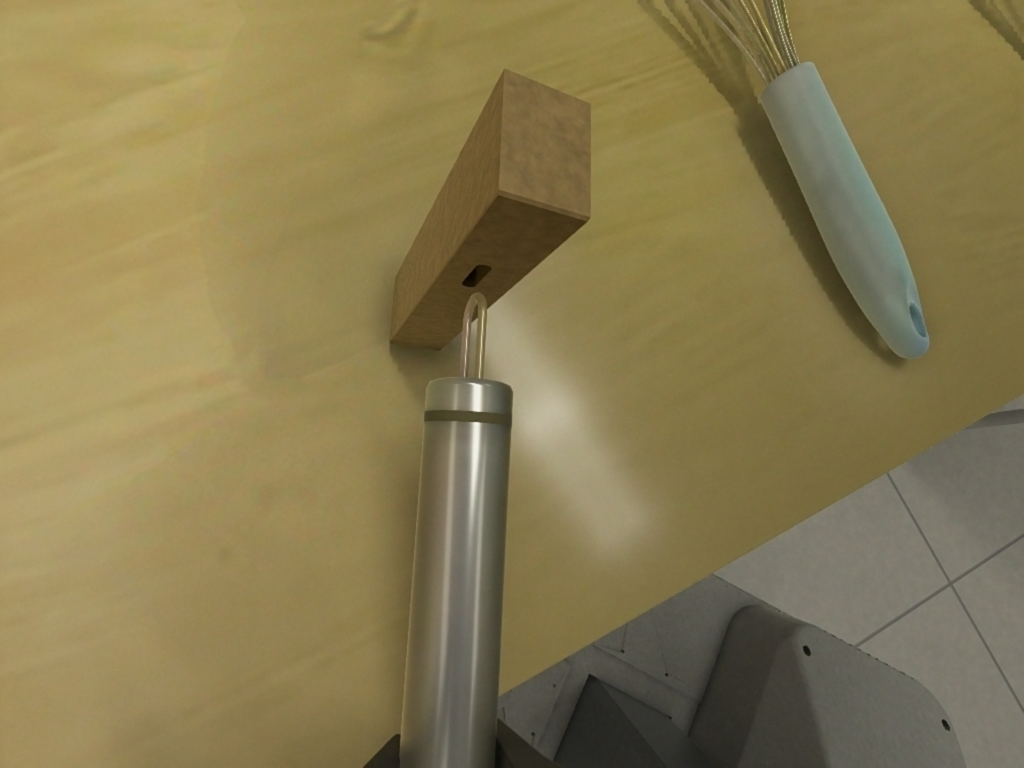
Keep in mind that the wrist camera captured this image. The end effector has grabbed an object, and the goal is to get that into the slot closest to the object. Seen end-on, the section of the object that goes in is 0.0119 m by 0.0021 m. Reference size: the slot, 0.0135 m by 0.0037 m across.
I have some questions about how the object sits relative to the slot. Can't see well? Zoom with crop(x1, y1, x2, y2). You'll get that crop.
crop(360, 180, 610, 430)
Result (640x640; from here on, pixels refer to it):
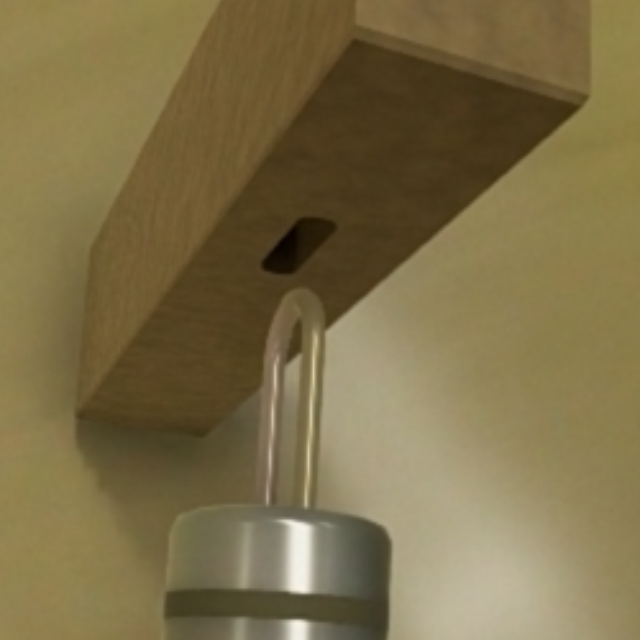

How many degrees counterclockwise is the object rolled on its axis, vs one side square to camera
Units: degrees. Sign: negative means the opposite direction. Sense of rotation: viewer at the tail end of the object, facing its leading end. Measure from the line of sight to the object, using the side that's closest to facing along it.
-20

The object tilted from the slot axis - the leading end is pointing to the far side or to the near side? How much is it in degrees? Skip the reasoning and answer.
Near side, 5°

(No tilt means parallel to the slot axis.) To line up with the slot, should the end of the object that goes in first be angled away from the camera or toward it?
away

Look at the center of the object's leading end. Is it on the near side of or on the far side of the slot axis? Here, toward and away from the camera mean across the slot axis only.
Near side

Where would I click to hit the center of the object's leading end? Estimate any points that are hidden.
(297, 290)

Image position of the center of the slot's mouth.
(296, 247)

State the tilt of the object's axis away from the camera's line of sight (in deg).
72°

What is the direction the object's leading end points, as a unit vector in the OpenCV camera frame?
[0.05, -0.99, 0.14]

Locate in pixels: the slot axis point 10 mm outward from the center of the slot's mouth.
(291, 348)

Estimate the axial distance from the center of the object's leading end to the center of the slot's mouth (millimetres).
6.2 mm

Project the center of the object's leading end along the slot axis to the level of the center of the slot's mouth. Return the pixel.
(300, 226)

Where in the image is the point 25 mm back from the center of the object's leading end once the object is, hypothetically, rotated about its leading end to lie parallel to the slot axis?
(282, 567)

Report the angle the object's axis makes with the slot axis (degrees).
5°
